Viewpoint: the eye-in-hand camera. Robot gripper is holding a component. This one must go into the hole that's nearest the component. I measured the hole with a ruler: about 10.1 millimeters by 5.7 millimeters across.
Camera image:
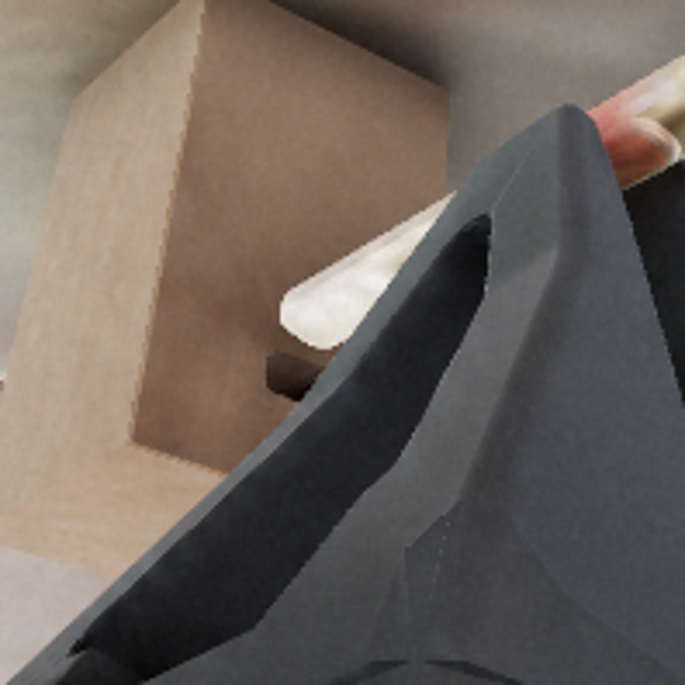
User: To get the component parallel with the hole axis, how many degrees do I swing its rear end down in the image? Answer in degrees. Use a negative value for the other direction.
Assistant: -1

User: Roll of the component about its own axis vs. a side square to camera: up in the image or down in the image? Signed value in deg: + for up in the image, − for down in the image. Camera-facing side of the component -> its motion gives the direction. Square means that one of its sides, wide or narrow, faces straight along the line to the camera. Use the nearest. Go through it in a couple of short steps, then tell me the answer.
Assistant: Across its leading end, its midline runs from (275, 308) to (321, 342)
Square to the camera, that would run from (284, 298) to (313, 352)
So it's rolled about 31° down in the image
So: -31

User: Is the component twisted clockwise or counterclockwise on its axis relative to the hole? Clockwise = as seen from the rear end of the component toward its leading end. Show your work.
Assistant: Across its leading end, its midline runs from (275, 308) to (321, 342)
Matched to the hole, that would run from (273, 315) to (323, 334)
So it's rolled about 17° clockwise
So: Clockwise

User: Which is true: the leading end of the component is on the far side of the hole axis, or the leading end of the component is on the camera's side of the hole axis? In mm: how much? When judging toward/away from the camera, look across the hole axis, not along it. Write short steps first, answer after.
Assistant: Leading end at (298, 325), hole at (299, 379)
Gap along the axis ≈ 8.1 mm
Pushed straight in, it lands at (262, 346)
Its miss has a component of 17.2 px towards the camera
Scale that way ≈ 6.26 px/mm
Offset = 17.2 / 6.26 = 2.7 mm
So: Camera's side, 2.7 mm

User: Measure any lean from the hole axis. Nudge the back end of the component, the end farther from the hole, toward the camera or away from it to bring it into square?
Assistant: Away from it

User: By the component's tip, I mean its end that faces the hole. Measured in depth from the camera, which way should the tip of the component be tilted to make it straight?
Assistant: Toward the camera
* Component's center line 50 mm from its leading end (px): (572, 170)
